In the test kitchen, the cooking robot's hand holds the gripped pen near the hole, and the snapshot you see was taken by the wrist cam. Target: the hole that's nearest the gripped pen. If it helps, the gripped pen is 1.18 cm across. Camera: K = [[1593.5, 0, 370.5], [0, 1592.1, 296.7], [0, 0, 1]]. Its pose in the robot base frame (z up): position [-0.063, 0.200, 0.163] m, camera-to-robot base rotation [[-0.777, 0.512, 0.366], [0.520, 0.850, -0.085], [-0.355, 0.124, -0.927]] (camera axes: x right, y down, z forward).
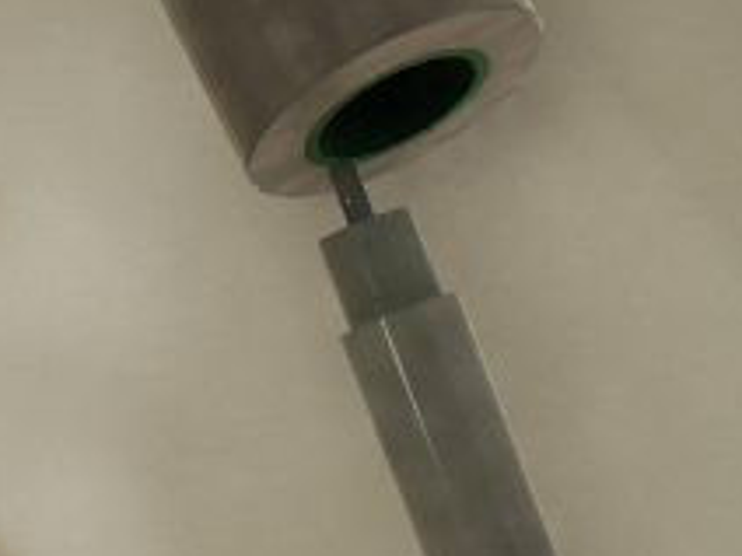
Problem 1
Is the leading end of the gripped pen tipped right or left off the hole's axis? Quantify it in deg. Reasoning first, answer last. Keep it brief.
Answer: Leading end at (337, 159)
30 mm back along its center line: (455, 465)
If it were straight, that would be at (487, 447)
The difference has a component of 38.8 px left
At about 11.27 px/mm, that's 38.8 / 11.27 = 3.4 mm
Its rear end leans asin(3.4 / 30) = 7° that way, so its leading end points right
Answer: right, 7 deg
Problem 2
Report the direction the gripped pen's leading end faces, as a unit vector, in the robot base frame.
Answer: [-0.17, -0.98, -0.05]
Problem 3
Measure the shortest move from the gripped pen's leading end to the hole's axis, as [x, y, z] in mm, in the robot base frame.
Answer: [-5.7, 1.0, -4.8]
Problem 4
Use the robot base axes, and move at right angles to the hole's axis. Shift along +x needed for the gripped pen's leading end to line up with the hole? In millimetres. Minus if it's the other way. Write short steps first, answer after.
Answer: Move right ≈ 7.0 mm, along [-0.94, 0.07, -0.33]
Move to the far side ≈ 2.7 mm, along [0.34, 0.19, -0.92]
x: 7.0 × -0.94 + 2.7 × 0.34 = -5.7 mm
Answer: -5.7
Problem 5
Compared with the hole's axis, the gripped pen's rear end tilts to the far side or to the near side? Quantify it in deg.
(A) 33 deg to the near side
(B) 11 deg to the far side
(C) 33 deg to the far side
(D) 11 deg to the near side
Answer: B
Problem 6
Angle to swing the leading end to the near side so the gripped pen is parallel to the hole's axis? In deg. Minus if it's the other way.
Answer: -11
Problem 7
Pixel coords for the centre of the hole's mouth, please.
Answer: (397, 109)
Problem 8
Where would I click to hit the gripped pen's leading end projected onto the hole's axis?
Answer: (409, 132)
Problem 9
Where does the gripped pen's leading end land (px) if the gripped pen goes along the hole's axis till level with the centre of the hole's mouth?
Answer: (325, 135)
